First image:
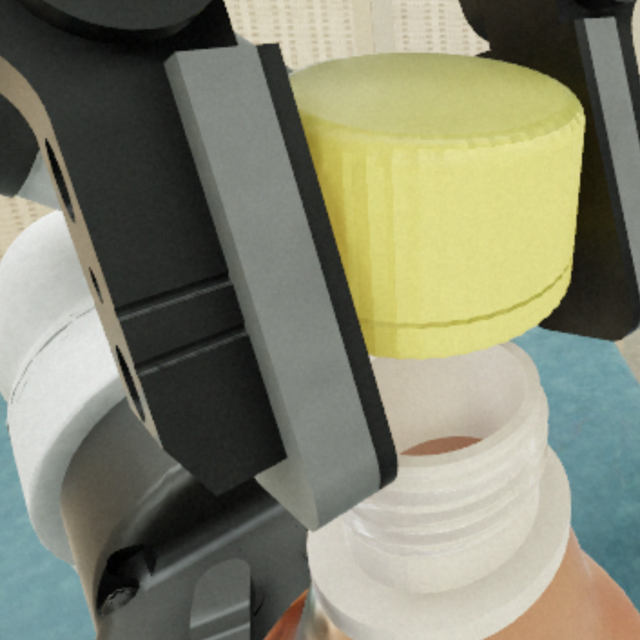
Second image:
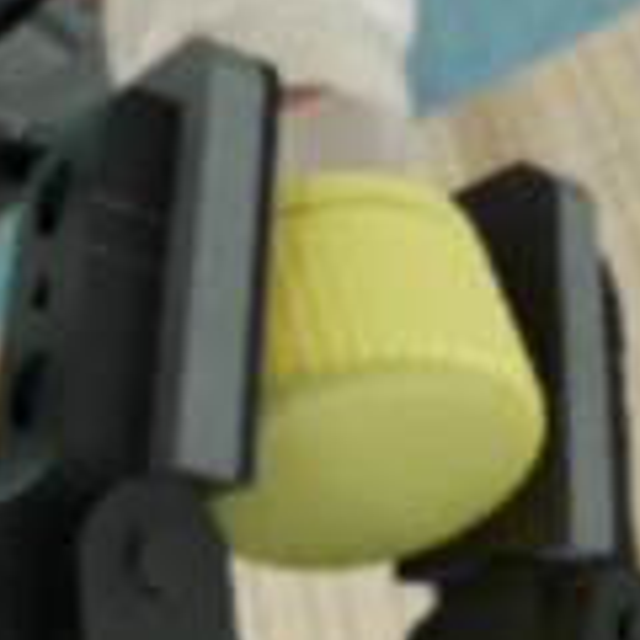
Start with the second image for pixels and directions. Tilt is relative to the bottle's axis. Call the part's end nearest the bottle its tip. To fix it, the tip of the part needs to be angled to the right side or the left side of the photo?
It needs to be angled to the right side.
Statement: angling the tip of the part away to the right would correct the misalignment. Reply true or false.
true
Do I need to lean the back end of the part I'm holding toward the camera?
No.
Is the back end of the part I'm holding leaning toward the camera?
Yes.
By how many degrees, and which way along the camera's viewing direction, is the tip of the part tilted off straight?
4° away from the camera
